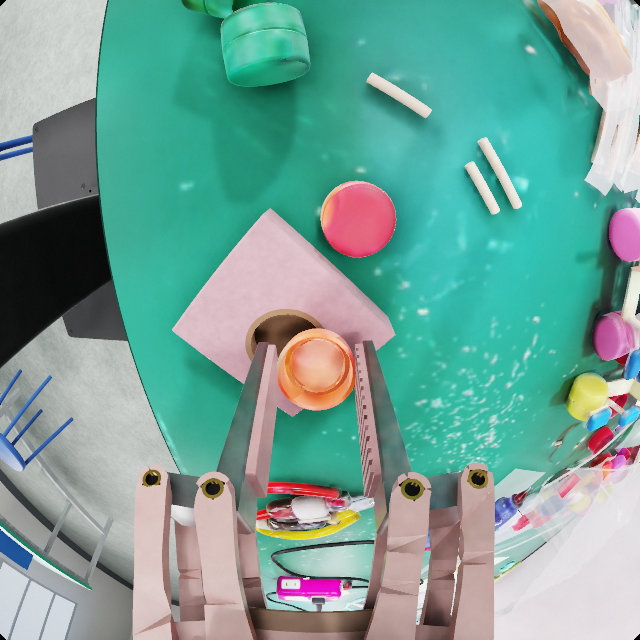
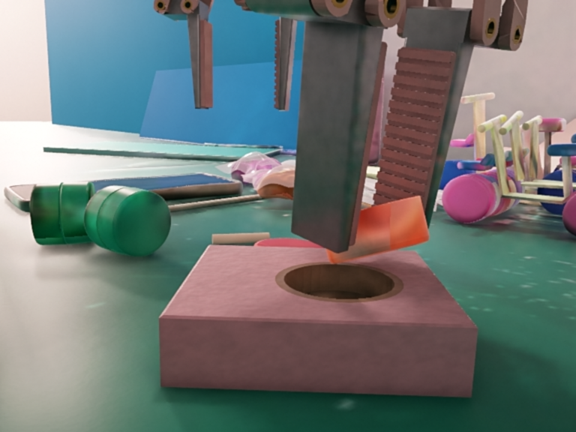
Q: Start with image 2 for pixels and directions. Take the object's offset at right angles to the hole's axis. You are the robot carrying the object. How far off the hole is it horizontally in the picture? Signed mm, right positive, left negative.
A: +12 mm
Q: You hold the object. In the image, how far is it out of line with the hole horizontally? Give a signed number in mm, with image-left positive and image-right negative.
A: -12 mm
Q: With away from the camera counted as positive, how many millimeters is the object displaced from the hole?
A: 8 mm
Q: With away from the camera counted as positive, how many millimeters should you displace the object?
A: -8 mm
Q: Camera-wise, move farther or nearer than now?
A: Nearer
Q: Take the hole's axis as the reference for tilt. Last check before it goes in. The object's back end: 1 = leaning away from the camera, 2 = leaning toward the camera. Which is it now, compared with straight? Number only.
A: 1
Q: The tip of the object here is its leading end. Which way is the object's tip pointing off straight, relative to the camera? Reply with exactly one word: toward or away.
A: toward
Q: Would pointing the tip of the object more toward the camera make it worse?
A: Yes
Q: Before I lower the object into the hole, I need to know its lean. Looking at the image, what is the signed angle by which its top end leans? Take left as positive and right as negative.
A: 17°
